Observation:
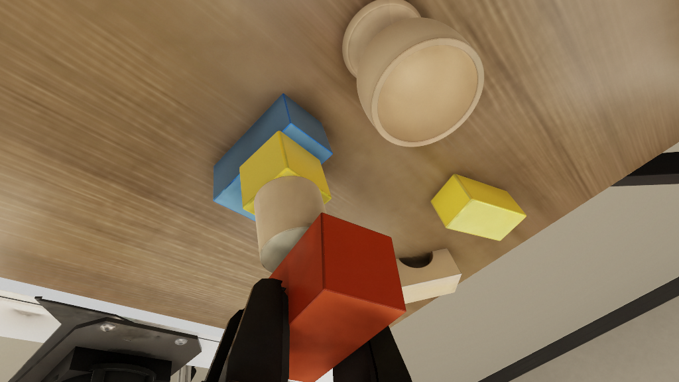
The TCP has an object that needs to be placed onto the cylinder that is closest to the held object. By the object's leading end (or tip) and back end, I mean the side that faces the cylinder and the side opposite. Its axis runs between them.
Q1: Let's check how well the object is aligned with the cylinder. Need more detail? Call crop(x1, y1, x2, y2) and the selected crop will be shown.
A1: crop(210, 162, 430, 382)
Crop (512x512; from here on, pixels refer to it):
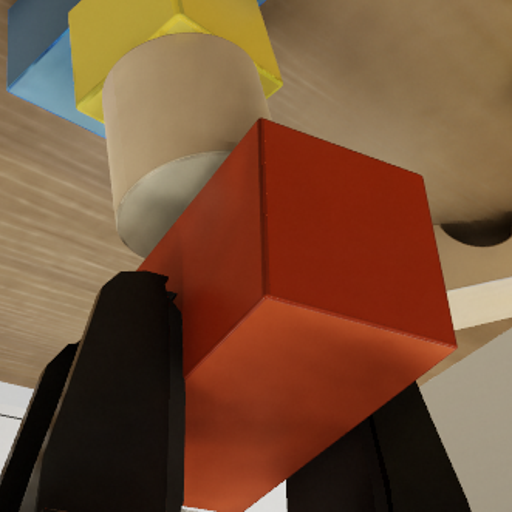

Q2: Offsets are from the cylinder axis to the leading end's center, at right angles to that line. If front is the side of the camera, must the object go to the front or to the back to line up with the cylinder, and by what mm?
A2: To the front, 5 mm.

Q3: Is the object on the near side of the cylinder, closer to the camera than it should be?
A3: No

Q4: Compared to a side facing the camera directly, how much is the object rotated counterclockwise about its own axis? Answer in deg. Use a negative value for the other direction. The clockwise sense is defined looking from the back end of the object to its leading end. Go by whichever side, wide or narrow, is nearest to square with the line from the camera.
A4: -29

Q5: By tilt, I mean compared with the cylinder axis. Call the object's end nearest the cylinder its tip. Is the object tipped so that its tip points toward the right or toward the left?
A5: Its tip points toward the right.

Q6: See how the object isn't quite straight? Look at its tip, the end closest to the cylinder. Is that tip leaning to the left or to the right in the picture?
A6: Right
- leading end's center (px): (246, 254)
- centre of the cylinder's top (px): (206, 213)
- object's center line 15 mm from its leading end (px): (248, 336)
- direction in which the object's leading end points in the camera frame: [-0.07, -0.68, 0.73]
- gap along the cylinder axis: 6 mm
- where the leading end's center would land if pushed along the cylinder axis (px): (239, 224)
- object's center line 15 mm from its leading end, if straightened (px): (264, 334)
